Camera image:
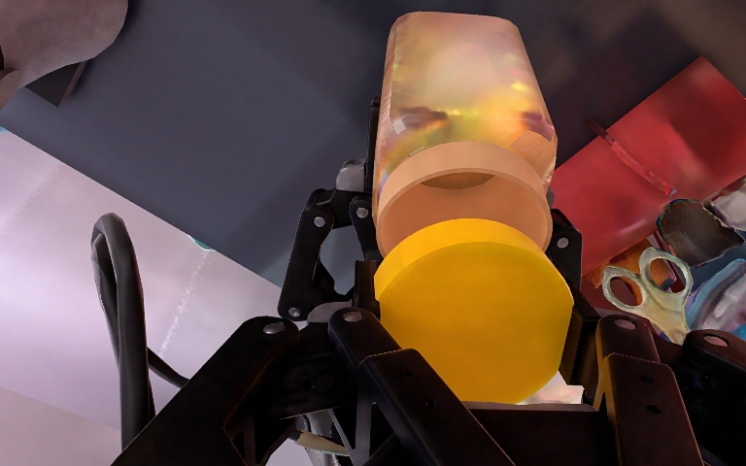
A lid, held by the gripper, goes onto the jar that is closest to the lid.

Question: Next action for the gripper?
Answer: Swing the lid's rear end 8° to the left and 20° further from the camera, pivoting on its leading end. Shift the lid 1.8 mm to the right and 14.7 mm nearer to the camera. Then guide it straight on.
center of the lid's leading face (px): (462, 307)
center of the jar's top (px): (462, 237)
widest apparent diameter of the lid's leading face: 192 px
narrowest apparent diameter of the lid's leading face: 162 px
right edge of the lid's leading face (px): (557, 294)
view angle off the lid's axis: 33°
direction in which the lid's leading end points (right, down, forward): [-0.01, -0.39, 0.92]
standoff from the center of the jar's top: 15.4 mm
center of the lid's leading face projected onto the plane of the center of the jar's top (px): (459, 270)
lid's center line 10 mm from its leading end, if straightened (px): (464, 334)
